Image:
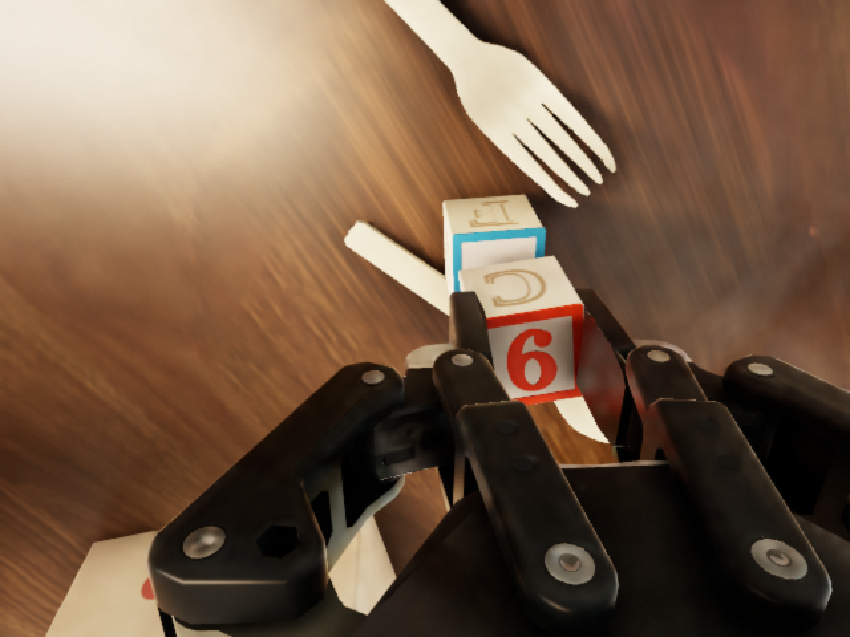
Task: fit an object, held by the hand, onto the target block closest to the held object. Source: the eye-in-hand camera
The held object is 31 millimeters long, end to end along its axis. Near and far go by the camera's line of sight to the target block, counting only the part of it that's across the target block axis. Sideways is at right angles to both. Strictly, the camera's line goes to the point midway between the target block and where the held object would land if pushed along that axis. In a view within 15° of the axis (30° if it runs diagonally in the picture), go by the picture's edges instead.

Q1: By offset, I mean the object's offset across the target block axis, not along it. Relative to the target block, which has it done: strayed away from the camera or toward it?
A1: away

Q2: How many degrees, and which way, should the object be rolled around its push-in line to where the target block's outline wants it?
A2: 5.5° clockwise.

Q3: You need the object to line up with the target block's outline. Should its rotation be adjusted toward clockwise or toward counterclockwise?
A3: It should be adjusted toward clockwise.

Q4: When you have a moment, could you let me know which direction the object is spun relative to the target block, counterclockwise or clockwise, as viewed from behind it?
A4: Counterclockwise

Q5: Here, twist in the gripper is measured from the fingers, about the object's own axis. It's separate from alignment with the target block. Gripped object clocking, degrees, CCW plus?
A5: +9.3°
